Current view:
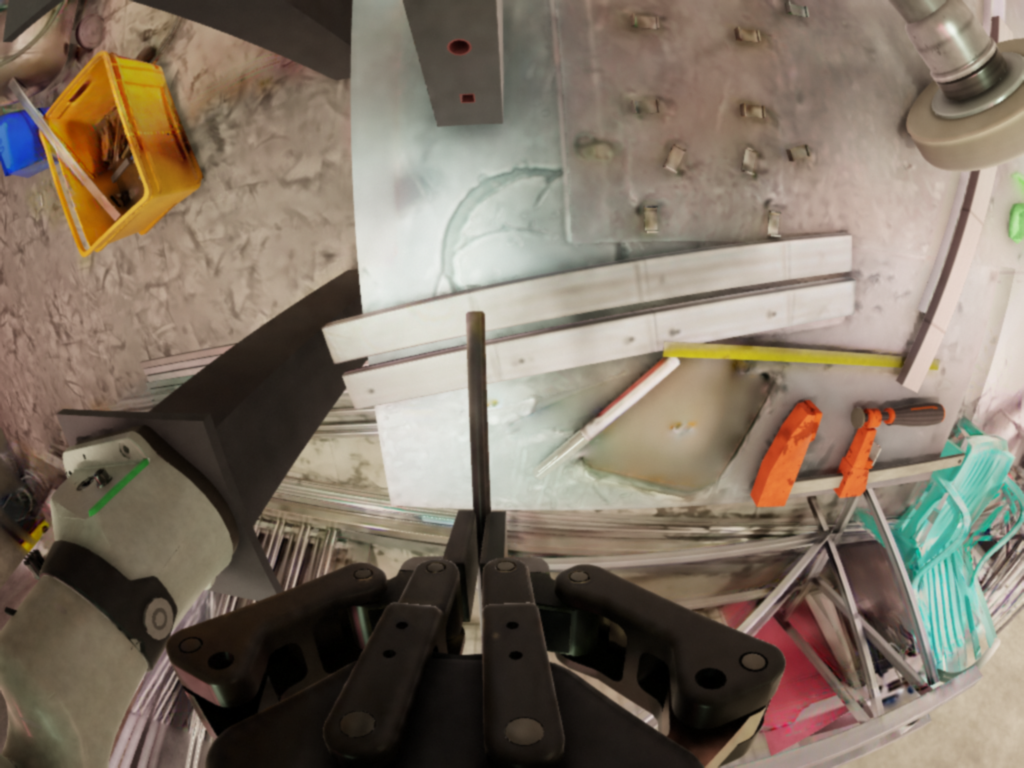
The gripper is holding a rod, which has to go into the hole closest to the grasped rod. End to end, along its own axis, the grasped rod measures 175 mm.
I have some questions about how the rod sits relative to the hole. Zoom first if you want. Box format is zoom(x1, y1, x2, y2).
zoom(330, 0, 870, 540)
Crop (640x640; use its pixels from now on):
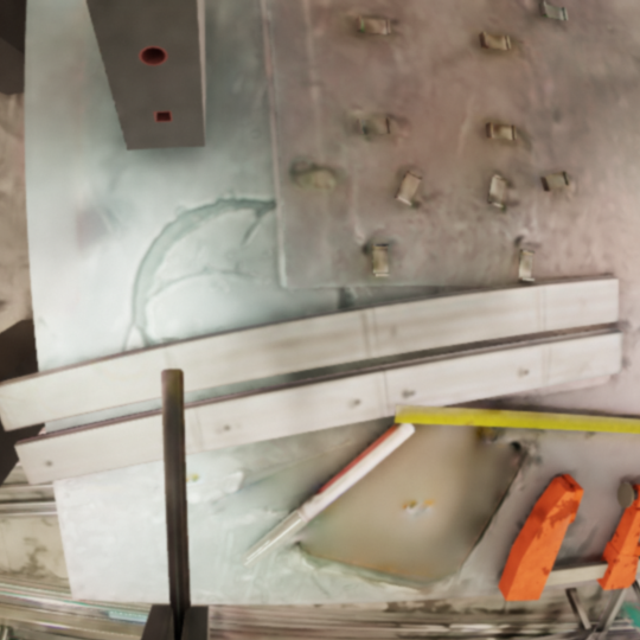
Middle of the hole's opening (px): (153, 56)
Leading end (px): (172, 369)
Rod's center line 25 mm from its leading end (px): (174, 461)
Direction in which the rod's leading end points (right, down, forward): [-0.02, -0.99, -0.12]
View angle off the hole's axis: 44 deg

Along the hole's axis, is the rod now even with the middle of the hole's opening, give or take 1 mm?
No
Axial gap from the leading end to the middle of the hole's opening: 112.2 mm
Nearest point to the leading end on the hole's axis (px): (139, 366)

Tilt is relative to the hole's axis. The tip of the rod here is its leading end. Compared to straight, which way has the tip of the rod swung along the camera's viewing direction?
Toward the camera

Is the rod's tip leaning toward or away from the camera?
It's leaning toward the camera.

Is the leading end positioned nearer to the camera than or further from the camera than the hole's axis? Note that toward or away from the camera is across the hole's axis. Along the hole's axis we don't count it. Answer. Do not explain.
Further

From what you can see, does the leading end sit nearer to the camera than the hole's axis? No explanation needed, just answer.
No

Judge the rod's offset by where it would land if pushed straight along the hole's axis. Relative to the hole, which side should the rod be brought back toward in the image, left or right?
Left
